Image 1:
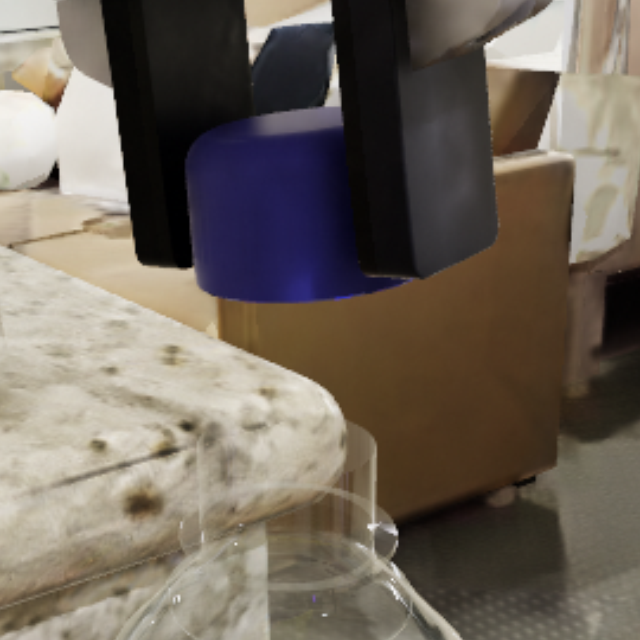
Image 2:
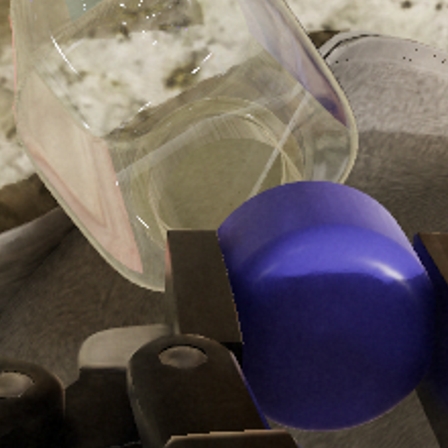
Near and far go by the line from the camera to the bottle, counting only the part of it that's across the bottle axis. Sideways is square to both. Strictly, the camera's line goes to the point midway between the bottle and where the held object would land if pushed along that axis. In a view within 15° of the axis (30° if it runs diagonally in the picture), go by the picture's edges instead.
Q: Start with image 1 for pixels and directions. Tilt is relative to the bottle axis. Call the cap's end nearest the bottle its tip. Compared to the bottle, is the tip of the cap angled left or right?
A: Right.
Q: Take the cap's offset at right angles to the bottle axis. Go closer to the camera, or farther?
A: Farther.
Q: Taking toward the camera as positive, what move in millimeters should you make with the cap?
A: -4.3 mm
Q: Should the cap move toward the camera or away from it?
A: away
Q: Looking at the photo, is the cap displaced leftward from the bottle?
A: No
